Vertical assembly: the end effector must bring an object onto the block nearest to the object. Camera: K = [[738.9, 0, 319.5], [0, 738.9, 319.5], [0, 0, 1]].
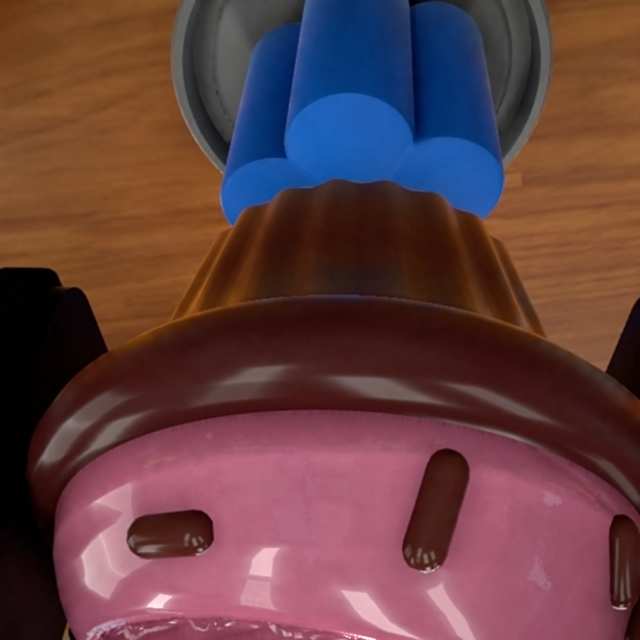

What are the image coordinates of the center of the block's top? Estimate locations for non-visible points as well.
(361, 218)
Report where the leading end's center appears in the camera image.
(358, 297)
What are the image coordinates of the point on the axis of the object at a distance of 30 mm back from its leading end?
(345, 574)
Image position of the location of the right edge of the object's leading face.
(517, 303)
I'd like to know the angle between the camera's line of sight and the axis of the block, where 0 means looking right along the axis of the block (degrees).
41 deg
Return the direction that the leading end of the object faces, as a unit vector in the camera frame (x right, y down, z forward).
[0.07, -0.76, 0.65]
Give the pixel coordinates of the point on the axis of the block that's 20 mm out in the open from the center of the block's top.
(357, 331)
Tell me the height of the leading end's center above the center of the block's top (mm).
23 mm
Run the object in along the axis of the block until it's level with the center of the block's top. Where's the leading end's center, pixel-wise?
(362, 162)
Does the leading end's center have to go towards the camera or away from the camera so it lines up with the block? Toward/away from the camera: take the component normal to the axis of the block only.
Away
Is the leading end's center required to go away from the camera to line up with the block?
Yes
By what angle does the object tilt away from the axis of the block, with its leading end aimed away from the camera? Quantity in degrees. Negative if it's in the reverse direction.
0
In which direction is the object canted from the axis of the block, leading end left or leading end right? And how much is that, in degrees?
0 deg
